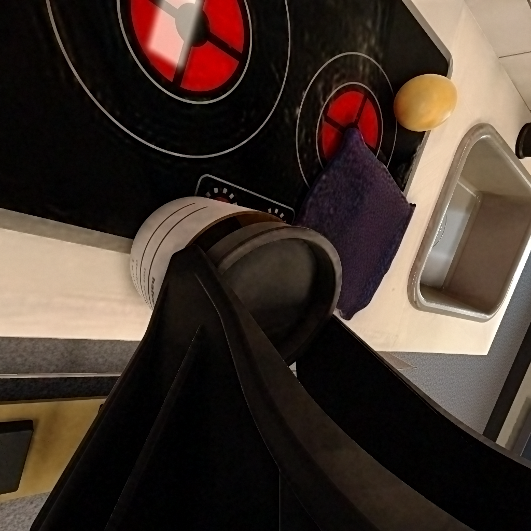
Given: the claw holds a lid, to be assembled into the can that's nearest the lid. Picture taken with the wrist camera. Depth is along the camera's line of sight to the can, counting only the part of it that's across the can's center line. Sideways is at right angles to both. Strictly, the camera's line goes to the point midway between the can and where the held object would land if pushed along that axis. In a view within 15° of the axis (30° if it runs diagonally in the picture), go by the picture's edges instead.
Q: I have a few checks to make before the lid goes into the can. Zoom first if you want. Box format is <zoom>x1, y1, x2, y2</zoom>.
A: <zoom>90, 120, 370, 400</zoom>
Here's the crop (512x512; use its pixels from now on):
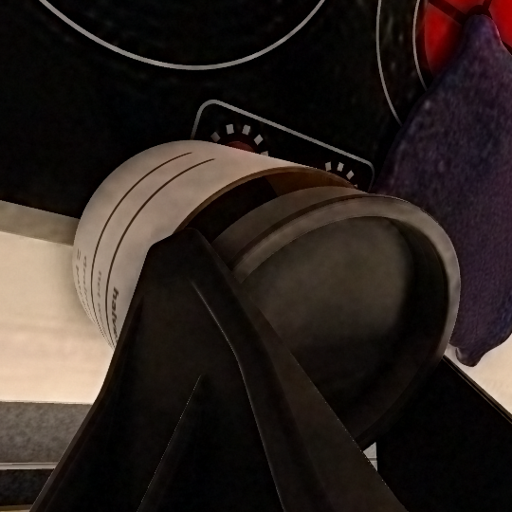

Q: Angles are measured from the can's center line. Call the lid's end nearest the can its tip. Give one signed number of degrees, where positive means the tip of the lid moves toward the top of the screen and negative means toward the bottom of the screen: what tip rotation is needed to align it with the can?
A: -9

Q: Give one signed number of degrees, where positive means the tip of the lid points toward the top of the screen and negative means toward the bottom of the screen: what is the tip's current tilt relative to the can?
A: 9

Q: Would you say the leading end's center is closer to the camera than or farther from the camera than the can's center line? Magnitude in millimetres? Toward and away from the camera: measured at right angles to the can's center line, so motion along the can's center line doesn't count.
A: farther, 0.2 mm

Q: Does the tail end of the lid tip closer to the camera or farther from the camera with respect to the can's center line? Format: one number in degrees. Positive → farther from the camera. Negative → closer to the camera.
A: +5

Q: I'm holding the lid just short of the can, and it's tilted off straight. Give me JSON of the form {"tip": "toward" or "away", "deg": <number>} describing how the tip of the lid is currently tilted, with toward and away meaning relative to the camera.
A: {"tip": "toward", "deg": 5}

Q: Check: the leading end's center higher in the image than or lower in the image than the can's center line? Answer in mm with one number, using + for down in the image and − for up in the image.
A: -0.5
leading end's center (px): (300, 323)
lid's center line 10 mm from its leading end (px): (326, 349)
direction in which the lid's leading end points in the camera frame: [-0.53, -0.44, 0.72]
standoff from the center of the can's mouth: 6.4 mm
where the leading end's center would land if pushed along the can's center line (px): (284, 313)
